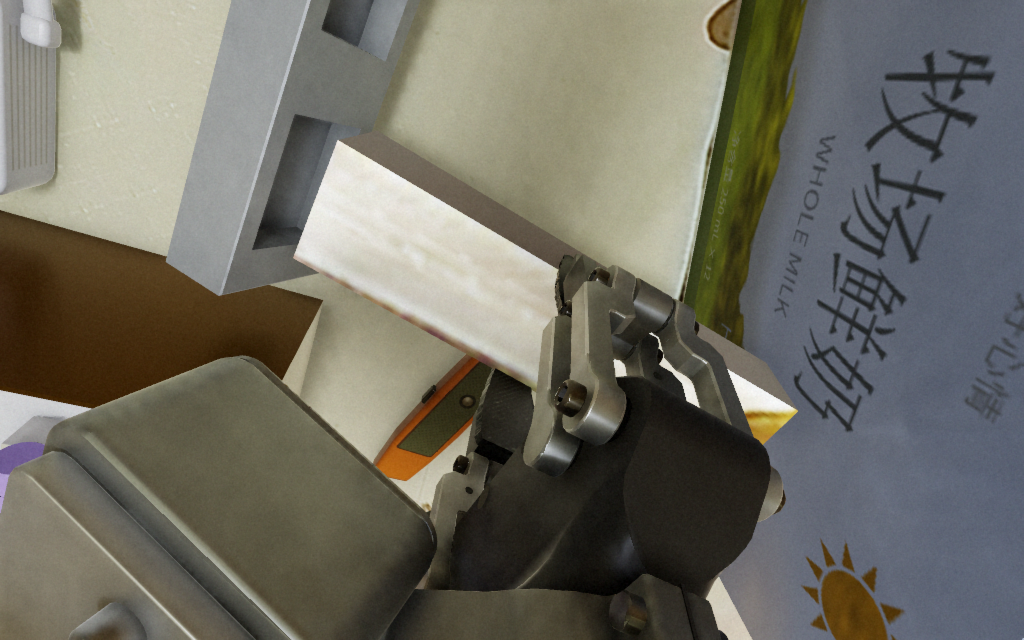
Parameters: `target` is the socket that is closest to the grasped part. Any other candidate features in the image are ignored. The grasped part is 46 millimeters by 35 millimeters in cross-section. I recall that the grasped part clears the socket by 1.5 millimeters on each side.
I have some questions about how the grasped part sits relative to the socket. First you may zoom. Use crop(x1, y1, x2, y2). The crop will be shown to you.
crop(220, 0, 630, 410)
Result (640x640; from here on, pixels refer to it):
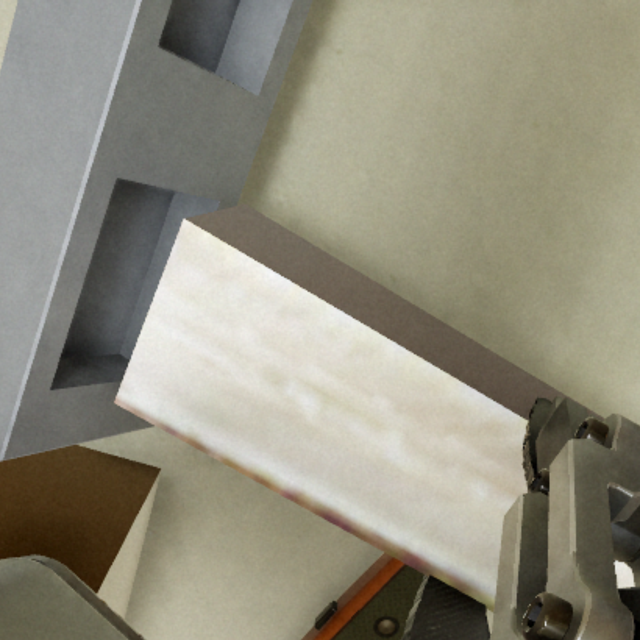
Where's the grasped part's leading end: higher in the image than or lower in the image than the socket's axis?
higher
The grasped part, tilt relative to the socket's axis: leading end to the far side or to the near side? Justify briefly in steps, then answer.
If it were straight, the grasped part would be seen about 60° from end-on
It's seen about 74° from end-on
Its back end leans 74 - 60 = 14° to the far side, so its leading end points to the near side
Answer: near side
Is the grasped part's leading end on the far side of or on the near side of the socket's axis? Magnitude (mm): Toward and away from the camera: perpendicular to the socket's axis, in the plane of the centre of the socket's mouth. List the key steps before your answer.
Leading end at [181, 300], socket at [139, 290]
Gap along the axis ≈ 9.4 mm
Pushed straight in, it lands at [149, 281]
Its miss has a component of 4.1 px to the far side
Scale that way ≈ 2.53 px/mm
Offset = 4.1 / 2.53 = 1.6 mm
Answer: 1.6 mm to the far side
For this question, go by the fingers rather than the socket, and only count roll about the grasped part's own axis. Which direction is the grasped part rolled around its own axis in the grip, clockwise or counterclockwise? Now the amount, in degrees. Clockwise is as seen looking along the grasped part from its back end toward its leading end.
1° clockwise
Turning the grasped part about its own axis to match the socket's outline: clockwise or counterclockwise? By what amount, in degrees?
6° clockwise
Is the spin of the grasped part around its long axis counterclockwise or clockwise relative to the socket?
counterclockwise
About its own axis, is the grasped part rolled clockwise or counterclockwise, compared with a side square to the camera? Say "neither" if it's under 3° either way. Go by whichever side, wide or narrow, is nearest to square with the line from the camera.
counterclockwise
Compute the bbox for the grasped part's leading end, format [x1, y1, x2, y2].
[114, 203, 245, 402]
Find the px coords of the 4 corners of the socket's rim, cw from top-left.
[116, 177], [220, 201], [156, 376], [49, 390]
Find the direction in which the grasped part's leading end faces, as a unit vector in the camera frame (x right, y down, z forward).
[-0.86, -0.49, -0.12]
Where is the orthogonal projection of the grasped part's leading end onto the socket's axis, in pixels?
[171, 310]
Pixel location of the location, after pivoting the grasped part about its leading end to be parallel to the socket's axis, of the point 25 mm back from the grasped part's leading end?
[269, 351]
